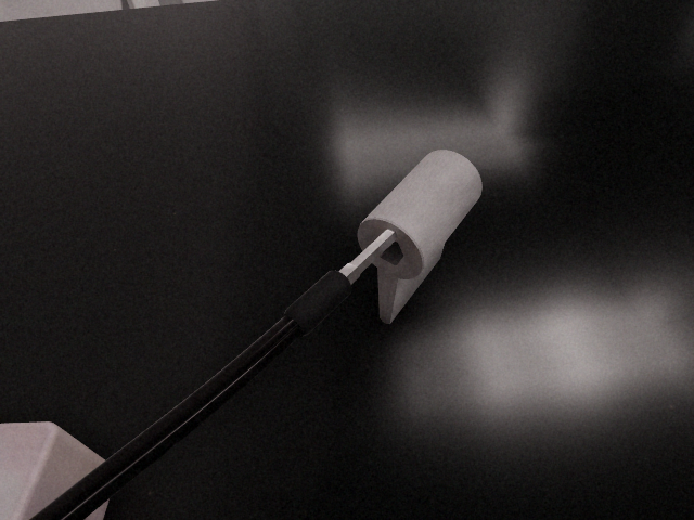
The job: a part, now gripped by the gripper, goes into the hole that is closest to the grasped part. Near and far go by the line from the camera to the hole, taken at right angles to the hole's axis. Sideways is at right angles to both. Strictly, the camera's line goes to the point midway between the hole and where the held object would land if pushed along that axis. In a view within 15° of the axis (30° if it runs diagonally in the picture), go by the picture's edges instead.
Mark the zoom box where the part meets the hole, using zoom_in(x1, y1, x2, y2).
zoom_in(290, 150, 460, 320)
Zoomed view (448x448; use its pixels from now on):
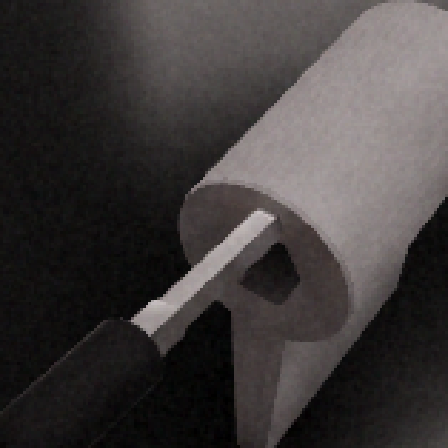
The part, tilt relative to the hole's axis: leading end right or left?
right
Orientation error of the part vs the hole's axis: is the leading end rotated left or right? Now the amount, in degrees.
right, 5°
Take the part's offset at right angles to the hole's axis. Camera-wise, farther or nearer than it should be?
Nearer
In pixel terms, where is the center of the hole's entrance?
(260, 265)
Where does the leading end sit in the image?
(272, 220)
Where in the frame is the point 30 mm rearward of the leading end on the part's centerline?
(55, 414)
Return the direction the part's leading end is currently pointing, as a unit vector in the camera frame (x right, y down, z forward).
[0.64, -0.56, 0.52]
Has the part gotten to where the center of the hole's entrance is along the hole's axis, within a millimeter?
yes
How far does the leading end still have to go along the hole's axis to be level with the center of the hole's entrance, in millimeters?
0 mm
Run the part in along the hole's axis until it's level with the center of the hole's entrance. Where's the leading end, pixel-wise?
(274, 217)
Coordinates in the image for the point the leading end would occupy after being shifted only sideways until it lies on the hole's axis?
(258, 268)
